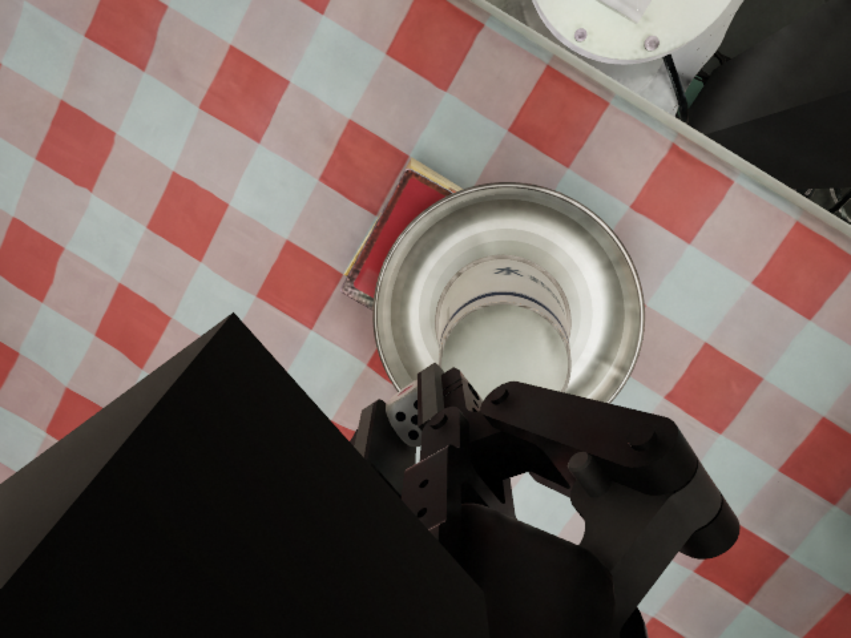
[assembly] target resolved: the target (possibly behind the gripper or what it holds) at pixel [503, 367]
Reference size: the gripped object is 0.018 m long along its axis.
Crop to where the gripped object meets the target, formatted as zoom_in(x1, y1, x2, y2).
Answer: zoom_in(160, 110, 650, 600)
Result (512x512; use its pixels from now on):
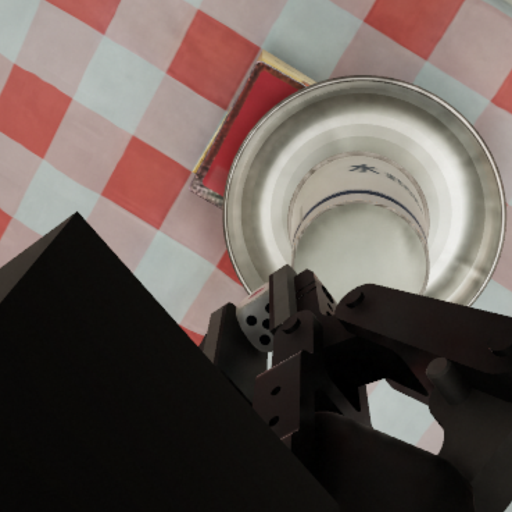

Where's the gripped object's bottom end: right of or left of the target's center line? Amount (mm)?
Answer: 27.0 mm left

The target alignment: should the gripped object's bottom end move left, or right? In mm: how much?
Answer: 27.0 mm right

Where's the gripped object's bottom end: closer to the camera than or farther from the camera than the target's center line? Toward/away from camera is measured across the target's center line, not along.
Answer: Farther

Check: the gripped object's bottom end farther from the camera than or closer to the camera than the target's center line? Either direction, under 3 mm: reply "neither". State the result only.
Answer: Farther
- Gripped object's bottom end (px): (275, 306)
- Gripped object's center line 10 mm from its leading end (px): (271, 316)
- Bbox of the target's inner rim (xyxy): [294, 203, 426, 331]
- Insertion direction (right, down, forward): [0.12, -0.19, 0.97]
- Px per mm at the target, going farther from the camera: 2.5
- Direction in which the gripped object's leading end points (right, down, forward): [0.14, -0.17, 0.98]
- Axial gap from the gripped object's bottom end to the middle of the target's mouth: 30.9 mm
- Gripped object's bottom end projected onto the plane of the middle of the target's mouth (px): (285, 280)
